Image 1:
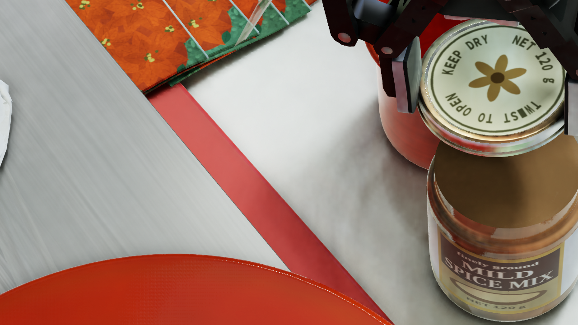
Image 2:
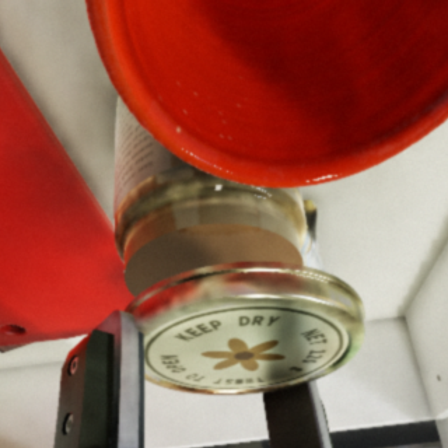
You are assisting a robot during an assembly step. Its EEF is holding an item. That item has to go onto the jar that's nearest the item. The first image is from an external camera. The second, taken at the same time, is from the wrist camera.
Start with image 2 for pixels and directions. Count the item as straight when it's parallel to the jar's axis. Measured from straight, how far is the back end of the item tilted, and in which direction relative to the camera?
3.1°, toward the camera
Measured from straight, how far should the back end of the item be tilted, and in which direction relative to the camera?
3.1°, away from the camera
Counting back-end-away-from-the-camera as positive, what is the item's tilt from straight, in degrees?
-3.1 degrees
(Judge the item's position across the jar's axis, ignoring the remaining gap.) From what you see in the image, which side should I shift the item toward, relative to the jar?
The left
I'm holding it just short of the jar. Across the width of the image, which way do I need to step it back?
To the left.
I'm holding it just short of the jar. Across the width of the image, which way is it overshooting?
To the right.
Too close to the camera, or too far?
Too close.
